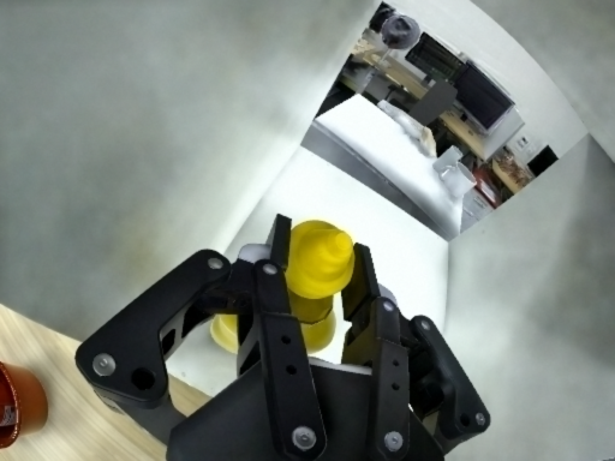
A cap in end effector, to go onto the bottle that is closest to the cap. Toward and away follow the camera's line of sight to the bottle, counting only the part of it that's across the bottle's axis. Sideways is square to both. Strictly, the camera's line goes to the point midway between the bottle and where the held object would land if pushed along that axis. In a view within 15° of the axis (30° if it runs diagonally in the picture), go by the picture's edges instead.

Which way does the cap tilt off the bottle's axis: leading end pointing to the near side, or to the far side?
far side
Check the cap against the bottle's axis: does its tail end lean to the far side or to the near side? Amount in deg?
near side, 9 degrees
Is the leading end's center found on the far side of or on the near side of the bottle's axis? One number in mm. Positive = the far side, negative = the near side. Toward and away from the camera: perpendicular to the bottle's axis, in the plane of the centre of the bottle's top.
8.9
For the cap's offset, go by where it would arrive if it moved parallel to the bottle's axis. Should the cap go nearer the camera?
Yes
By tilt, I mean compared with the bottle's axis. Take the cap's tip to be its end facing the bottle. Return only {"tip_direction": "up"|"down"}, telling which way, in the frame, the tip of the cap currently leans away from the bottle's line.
{"tip_direction": "up"}
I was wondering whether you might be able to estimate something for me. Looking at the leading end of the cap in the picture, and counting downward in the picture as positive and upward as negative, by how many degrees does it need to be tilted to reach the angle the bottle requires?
+5°
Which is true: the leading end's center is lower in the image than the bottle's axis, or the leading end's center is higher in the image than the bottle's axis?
higher
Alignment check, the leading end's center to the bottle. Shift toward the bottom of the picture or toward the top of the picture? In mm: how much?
down, 11.0 mm
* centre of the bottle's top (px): (307, 295)
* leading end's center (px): (312, 262)
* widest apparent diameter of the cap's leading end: 74 px
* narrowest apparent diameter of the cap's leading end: 67 px
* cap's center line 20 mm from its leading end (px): (328, 251)
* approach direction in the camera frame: [-0.38, 0.49, 0.78]
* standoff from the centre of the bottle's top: 11.8 mm
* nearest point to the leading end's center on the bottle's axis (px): (316, 288)
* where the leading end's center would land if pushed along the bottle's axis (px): (304, 270)
